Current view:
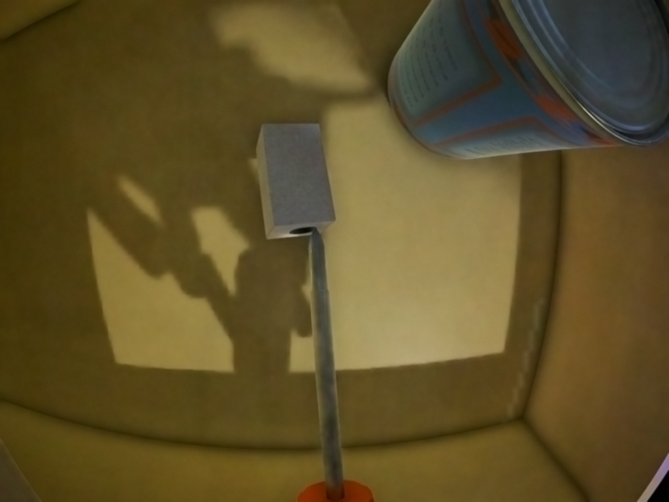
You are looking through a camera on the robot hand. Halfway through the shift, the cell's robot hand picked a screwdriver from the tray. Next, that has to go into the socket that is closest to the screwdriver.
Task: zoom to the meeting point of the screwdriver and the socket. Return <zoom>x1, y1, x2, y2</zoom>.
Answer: <zoom>260, 190, 380, 310</zoom>
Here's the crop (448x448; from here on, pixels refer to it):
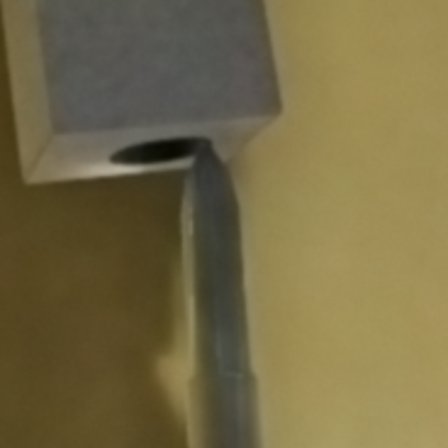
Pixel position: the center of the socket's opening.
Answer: (161, 151)
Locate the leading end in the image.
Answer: (205, 147)
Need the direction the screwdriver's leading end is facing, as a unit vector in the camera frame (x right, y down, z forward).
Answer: [-0.07, -0.98, 0.17]
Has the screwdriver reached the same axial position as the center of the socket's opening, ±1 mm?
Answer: Yes
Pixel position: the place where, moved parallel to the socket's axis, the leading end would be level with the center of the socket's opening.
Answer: (205, 145)
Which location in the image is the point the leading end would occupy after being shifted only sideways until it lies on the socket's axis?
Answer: (161, 154)
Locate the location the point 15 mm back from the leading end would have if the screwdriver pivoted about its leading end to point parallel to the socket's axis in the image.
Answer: (231, 305)
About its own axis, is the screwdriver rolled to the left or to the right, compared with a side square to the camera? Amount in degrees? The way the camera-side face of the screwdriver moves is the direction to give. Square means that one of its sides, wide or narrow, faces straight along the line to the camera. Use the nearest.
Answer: Right, 18.4 degrees
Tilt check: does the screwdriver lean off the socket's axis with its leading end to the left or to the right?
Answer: Right
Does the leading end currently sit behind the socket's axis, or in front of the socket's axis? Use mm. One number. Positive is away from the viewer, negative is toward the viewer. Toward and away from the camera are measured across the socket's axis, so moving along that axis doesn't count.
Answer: 0.5
